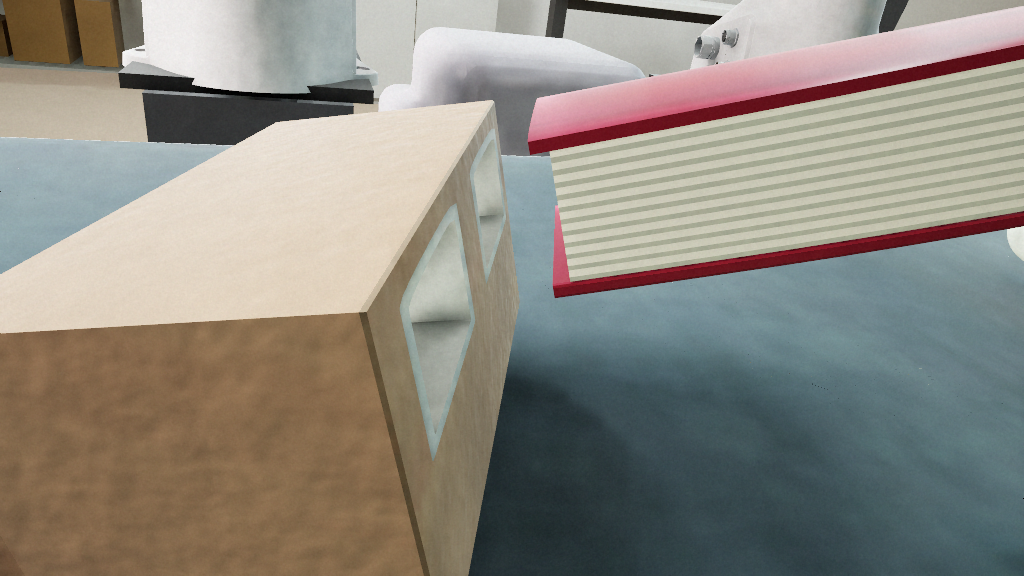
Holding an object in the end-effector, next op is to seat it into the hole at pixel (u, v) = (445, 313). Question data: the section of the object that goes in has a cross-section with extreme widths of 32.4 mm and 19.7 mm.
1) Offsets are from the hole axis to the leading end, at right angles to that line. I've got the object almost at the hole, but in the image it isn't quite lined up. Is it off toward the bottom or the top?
top
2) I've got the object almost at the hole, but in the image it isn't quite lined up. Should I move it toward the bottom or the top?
bottom
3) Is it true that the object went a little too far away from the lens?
No
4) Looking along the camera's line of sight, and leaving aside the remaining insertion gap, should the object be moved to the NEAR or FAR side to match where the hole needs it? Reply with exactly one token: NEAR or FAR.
FAR
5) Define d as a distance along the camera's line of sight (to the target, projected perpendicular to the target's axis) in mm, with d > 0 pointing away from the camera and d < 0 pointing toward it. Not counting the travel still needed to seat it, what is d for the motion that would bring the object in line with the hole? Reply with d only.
16
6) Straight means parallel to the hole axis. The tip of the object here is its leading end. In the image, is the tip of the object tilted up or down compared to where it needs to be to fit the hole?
down
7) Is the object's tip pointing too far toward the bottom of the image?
Yes
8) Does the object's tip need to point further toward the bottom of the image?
No
